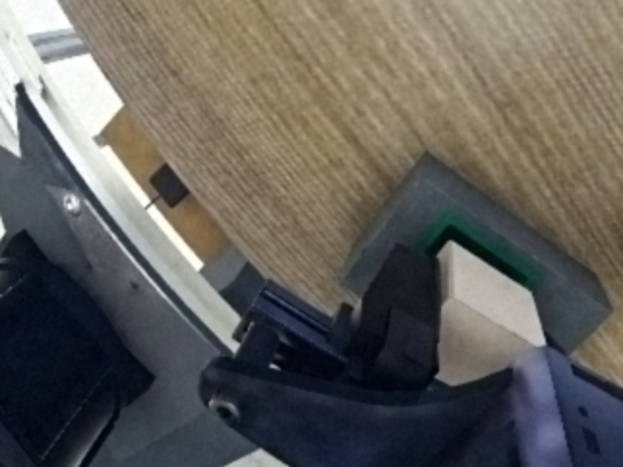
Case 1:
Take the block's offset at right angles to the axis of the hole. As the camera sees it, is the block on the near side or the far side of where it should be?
the near side
